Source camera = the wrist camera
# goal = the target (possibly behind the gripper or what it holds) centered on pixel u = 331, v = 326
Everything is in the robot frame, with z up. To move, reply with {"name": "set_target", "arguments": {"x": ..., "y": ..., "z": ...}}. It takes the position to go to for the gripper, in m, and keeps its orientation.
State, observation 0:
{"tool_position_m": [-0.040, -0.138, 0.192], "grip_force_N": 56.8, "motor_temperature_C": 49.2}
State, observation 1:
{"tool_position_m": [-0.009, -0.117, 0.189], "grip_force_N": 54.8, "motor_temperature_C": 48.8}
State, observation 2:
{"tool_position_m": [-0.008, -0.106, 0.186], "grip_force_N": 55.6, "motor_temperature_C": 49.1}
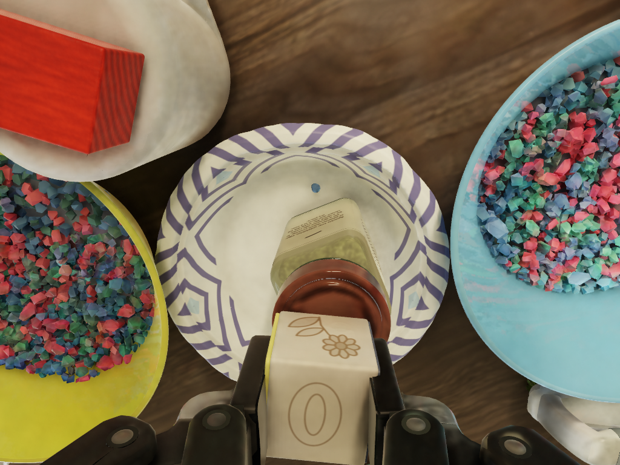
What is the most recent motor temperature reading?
49.1 C

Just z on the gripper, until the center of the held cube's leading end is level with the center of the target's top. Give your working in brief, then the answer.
Now at [-0.008, -0.106, 0.186]
Move by [0.000, 0.000, -0.021]
x: -0.008 + 0.000 = -0.008
y: -0.106 + 0.000 = -0.106
z: 0.186 - 0.021 = 0.165
Answer: {"name": "set_target", "arguments": {"x": -0.008, "y": -0.106, "z": 0.165}}

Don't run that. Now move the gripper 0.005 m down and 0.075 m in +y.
{"name": "set_target", "arguments": {"x": -0.008, "y": -0.031, "z": 0.181}}
